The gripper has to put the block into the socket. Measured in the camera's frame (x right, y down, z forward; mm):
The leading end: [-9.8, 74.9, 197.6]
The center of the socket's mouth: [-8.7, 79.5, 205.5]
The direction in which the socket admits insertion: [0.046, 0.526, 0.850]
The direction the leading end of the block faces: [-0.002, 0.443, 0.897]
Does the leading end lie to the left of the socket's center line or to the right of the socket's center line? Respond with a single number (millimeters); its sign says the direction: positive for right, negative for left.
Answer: -1
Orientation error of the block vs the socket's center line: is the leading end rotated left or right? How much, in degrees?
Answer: left, 3°
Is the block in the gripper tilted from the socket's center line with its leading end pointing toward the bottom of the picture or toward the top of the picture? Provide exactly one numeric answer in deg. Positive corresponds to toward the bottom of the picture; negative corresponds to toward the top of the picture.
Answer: -5
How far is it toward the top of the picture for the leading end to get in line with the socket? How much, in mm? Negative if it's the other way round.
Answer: 0
